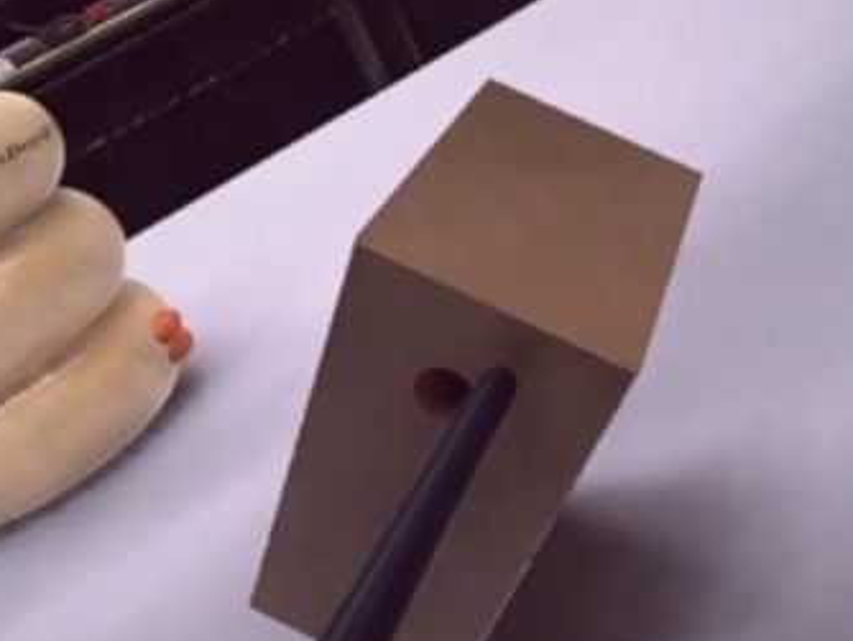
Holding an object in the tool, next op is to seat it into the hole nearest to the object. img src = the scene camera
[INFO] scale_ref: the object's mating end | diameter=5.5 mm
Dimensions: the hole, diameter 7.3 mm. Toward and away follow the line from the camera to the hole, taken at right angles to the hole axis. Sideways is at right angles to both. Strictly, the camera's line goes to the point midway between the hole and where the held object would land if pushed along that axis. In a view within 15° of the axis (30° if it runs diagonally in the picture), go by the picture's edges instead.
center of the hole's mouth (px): (443, 393)
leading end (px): (504, 374)
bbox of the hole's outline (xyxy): [413, 366, 474, 419]
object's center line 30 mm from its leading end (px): (391, 579)
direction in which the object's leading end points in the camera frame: [0.38, -0.61, 0.70]
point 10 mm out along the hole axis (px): (413, 447)
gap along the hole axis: 0.8 mm
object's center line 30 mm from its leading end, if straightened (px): (407, 568)
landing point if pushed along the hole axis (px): (506, 369)

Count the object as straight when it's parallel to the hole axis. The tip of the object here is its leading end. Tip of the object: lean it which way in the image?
Left

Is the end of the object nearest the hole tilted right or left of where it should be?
right

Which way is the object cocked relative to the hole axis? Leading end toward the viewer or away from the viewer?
toward

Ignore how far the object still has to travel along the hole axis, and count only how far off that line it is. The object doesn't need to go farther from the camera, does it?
Yes, it does.

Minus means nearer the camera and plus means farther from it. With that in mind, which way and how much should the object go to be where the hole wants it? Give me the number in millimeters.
+7.2 mm
